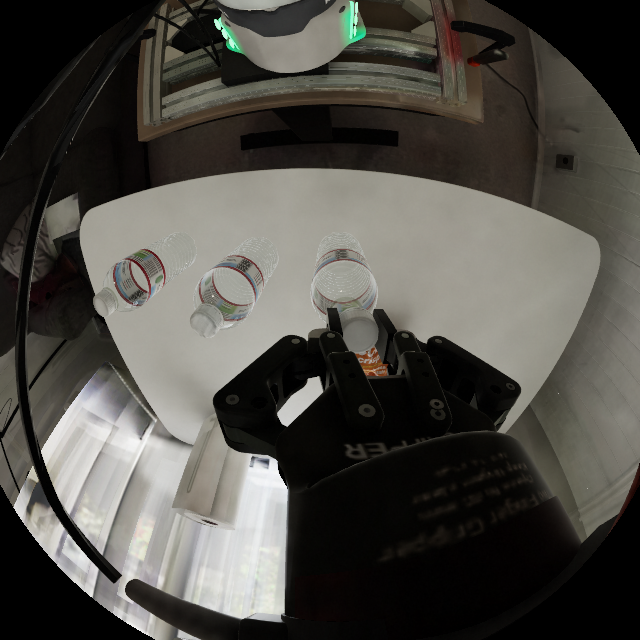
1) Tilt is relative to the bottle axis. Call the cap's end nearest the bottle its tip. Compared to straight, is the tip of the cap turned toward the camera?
No
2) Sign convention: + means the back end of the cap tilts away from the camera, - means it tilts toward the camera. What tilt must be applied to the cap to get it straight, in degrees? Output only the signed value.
+6
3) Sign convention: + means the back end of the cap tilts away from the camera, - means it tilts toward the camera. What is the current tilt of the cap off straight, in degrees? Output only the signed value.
-6
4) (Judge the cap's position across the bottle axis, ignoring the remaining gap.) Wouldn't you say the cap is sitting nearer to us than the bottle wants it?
Yes
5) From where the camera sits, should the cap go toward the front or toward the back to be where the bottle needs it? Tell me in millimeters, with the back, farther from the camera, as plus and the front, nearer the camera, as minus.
+10 mm
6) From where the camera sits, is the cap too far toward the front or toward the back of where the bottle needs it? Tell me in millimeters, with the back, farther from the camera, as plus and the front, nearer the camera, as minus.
-10 mm
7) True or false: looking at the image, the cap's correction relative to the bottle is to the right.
False
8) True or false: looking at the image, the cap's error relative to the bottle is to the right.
True
